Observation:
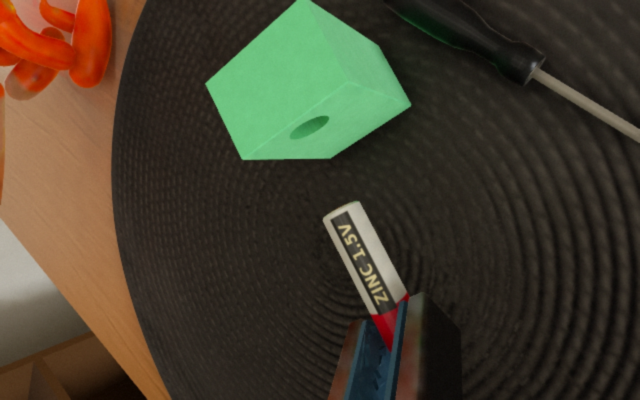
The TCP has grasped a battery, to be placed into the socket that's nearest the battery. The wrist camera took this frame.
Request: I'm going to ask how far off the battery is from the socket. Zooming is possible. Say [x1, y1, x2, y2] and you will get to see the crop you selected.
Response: [140, 30, 500, 390]
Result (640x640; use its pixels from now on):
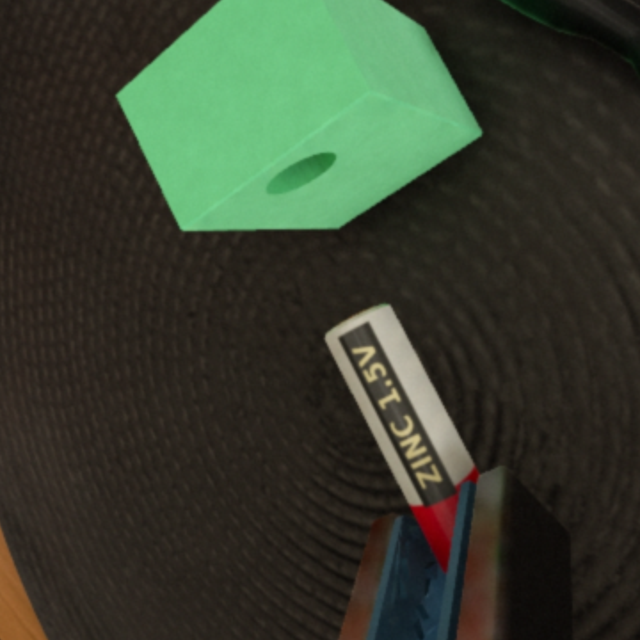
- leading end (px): [354, 317]
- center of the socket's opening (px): [301, 173]
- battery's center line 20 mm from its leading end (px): [403, 411]
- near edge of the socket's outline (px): [295, 162]
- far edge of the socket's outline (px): [305, 184]
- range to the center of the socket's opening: 14.4 cm
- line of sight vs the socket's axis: 72.7°
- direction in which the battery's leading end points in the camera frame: [-0.45, -0.88, 0.14]
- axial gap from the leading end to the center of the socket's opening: 28 mm
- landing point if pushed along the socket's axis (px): [290, 190]
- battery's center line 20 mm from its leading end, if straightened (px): [403, 412]
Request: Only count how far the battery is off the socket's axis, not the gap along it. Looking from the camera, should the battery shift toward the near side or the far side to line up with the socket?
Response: Near side
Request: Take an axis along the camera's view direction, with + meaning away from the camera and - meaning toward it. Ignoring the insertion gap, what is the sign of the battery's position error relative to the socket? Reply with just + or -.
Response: +
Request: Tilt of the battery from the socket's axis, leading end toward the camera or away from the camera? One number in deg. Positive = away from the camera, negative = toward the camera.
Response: -0.4
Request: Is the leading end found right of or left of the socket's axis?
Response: left
